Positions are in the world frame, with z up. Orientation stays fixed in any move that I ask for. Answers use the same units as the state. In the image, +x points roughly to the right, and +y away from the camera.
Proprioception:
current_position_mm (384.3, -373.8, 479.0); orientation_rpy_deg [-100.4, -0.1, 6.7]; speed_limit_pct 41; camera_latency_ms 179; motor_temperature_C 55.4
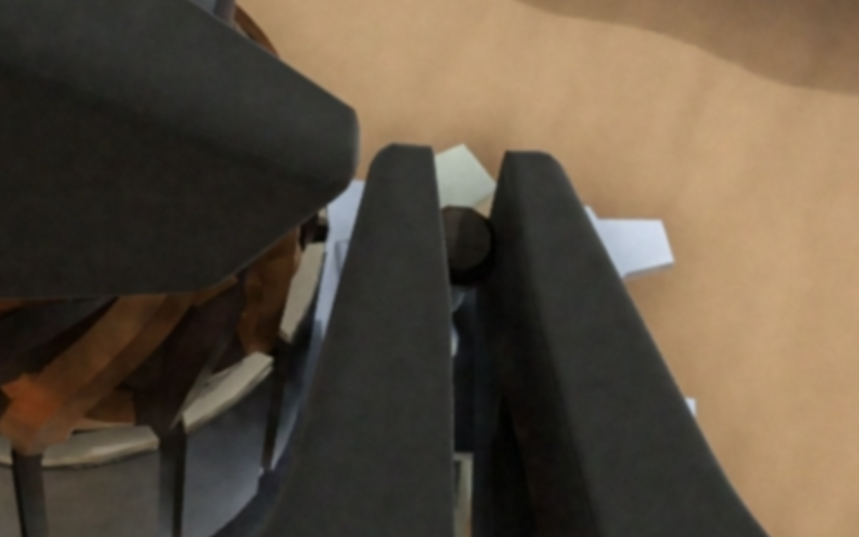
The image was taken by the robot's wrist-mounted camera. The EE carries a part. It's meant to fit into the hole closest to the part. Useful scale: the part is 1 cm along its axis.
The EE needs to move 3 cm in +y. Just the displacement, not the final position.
(0.0, 30.0, 0.0)
